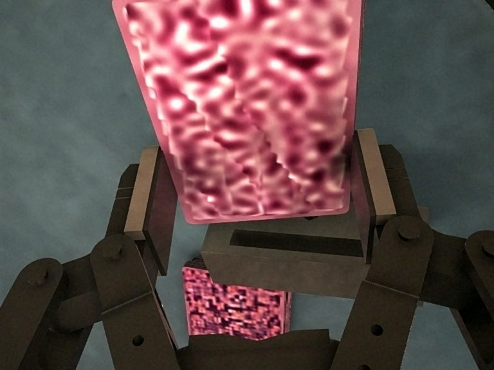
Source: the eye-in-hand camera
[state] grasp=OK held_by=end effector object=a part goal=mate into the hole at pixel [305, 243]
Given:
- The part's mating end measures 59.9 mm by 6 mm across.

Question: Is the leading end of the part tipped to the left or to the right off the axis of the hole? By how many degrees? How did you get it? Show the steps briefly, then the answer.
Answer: Leading end at [266, 213]
50 mm back along its center line: [254, 108]
If it were straight, that would be at [244, 110]
The difference has a component of 10.0 px to the right
At about 3.39 px/mm, that's 10.0 / 3.39 = 2.9 mm
Its rear end leans asin(2.9 / 50) = 3° that way, so its leading end points to the left
So: left, 3 deg
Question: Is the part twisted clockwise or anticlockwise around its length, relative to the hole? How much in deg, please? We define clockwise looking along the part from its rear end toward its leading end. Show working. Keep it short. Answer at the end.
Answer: Across its leading end, its midline runs from [189, 218] to [345, 208]
Matched to the hole, that would run from [192, 205] to [345, 222]
So it's rolled about 12° anticlockwise
So: anticlockwise, 12 deg
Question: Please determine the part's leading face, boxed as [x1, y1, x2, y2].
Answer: [188, 203, 345, 224]
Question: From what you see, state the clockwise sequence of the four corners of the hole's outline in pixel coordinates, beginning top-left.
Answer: [233, 229], [385, 241], [384, 259], [229, 245]
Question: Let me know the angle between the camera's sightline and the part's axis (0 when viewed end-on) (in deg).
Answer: 38 deg
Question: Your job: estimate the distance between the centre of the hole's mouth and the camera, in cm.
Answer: 20.0 cm
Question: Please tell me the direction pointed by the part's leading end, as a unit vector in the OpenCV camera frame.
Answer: [0.10, 0.66, 0.74]
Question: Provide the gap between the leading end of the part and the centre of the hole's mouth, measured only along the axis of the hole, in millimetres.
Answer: 22.3 mm
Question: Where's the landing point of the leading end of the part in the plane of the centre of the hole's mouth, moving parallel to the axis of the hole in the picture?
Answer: [273, 246]
